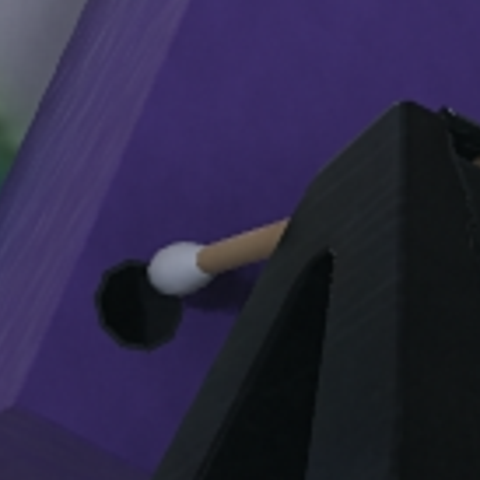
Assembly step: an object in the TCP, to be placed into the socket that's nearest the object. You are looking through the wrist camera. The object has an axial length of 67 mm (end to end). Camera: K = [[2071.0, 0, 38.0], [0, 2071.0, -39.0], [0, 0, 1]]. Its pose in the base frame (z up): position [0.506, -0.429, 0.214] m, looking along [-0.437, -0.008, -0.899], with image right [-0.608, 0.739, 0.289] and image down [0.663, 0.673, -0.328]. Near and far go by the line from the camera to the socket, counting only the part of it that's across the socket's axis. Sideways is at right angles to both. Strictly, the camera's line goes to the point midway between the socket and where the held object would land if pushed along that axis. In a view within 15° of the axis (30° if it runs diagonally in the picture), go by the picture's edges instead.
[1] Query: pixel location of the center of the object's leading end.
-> (162, 275)
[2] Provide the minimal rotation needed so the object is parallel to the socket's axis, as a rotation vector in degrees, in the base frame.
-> [4, -2, 0]
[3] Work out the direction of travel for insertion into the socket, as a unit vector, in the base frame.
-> [0.00, 0.00, -1.00]
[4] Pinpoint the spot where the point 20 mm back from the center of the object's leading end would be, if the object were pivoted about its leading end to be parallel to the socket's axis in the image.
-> (256, 221)
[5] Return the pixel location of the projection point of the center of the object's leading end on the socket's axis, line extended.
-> (148, 300)
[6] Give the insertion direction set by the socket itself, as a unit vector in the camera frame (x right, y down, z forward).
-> [-0.29, 0.33, 0.90]
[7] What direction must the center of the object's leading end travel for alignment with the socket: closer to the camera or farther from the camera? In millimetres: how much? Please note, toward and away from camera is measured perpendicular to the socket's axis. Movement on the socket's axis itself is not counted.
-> Closer, 2 mm
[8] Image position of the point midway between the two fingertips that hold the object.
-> (447, 196)
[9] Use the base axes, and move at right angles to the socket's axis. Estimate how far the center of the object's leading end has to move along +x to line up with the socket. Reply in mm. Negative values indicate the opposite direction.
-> 2
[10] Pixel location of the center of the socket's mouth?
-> (138, 305)
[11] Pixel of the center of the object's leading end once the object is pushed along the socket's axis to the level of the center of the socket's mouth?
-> (152, 280)
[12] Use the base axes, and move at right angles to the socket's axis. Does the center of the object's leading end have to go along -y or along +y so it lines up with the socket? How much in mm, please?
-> 0 mm
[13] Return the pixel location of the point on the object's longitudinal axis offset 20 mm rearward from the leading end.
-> (265, 243)
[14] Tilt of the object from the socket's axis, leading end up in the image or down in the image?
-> Up
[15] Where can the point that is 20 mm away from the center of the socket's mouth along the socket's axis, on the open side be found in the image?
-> (230, 256)
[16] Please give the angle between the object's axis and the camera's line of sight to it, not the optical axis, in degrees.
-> 23 degrees
